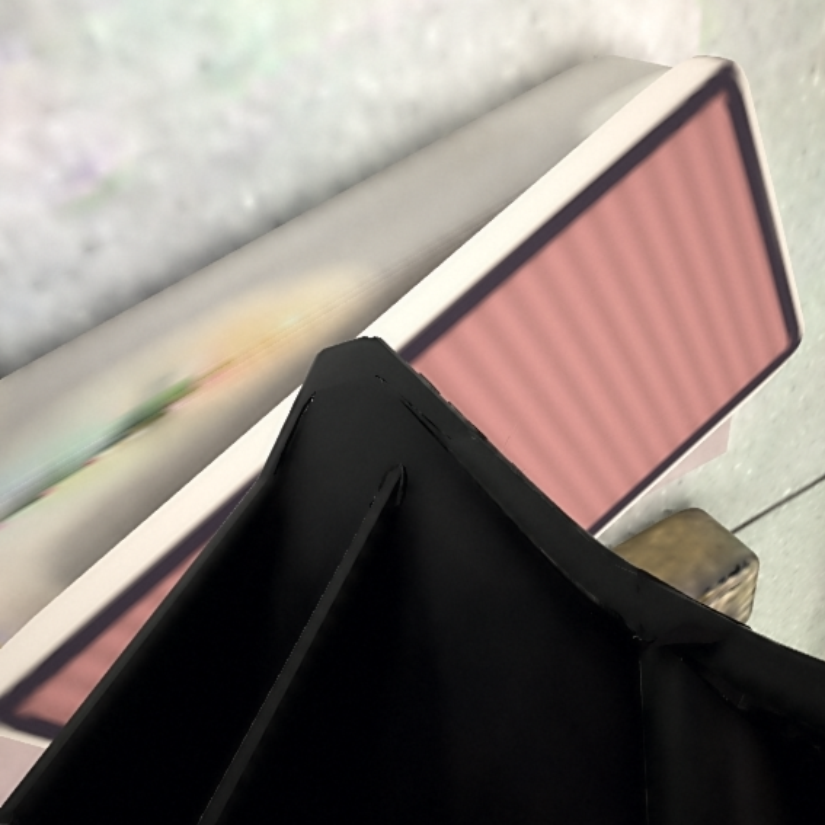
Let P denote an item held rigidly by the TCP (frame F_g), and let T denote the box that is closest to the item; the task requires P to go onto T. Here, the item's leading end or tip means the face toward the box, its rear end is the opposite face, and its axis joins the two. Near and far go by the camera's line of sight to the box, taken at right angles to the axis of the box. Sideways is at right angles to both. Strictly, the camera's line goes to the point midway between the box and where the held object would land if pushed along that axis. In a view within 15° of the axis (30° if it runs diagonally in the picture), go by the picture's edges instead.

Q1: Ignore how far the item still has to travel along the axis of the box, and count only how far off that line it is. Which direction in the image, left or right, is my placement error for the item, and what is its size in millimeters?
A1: Left, 0.8 mm
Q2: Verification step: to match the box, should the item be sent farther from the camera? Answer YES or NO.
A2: YES
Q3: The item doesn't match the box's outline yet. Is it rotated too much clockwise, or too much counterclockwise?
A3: It's rotated too much counterclockwise.
